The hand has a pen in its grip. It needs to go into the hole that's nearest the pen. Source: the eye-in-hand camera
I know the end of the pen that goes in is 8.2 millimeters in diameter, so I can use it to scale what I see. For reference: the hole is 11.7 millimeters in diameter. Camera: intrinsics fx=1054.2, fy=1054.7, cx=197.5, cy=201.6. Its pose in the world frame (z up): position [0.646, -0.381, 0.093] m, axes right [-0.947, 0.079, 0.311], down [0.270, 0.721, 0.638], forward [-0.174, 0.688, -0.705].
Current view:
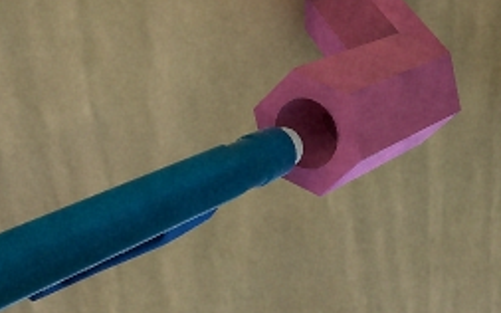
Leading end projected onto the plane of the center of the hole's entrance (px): (294, 142)
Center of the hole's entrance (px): (305, 133)
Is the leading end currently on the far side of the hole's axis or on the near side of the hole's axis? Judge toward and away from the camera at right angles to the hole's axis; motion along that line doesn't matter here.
Far side
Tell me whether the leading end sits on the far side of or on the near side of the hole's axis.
Far side
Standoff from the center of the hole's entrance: 2.1 mm
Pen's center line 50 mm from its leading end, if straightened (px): (74, 239)
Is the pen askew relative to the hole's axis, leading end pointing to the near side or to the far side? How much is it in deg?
0°
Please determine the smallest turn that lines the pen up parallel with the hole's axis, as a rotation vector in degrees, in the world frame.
[0, 0, 0]
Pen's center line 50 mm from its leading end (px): (74, 238)
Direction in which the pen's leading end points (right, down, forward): [0.59, -0.27, 0.76]
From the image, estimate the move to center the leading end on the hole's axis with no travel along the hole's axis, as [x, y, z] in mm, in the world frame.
[-1.6, -2.0, 0.9]
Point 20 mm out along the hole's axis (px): (234, 164)
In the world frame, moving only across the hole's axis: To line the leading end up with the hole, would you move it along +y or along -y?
-y
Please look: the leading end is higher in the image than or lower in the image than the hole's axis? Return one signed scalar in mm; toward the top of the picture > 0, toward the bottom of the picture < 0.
-0.6
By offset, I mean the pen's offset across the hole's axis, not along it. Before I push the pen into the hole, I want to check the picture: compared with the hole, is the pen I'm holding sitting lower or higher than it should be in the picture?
lower
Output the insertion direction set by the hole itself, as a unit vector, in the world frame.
[-0.77, 0.37, -0.52]
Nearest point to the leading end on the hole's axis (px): (298, 136)
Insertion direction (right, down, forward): [0.59, -0.27, 0.76]
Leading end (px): (287, 145)
